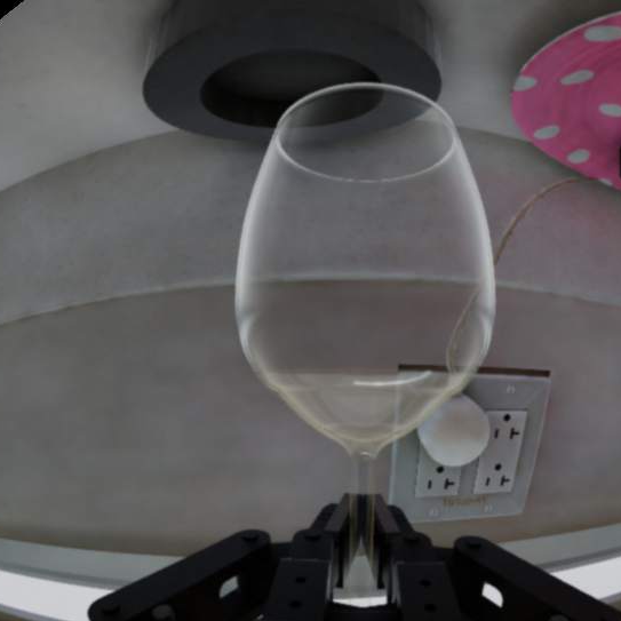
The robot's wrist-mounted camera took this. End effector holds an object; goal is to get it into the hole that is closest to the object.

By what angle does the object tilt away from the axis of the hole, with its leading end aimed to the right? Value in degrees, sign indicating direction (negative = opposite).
+1

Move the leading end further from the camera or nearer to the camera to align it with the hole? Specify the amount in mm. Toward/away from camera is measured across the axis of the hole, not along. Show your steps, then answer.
Leading end at (365, 140), hole at (291, 95)
Gap along the axis ≈ 26.4 mm
Pushed straight in, it lands at (365, 83)
Its miss has a component of 11.7 px nearer to the camera
Scale that way ≈ 1.11 px/mm
Offset = 11.7 / 1.11 = 10.5 mm
Answer: Further, 10.5 mm

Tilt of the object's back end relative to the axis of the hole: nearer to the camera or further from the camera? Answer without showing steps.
Nearer

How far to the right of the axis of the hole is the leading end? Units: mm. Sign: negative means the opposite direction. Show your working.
Leading end at (365, 140), hole at (291, 95)
Gap along the axis ≈ 26.4 mm
Pushed straight in, it lands at (365, 83)
Its miss has a component of 73.9 px to the right
Scale that way ≈ 2.6 px/mm
Offset = 73.9 / 2.6 = 28.4 mm
Answer: +28.4
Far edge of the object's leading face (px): (358, 181)
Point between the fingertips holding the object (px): (361, 521)
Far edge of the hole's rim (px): (297, 127)
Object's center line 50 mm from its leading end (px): (365, 259)
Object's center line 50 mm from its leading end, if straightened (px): (365, 265)
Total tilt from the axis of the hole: 15°
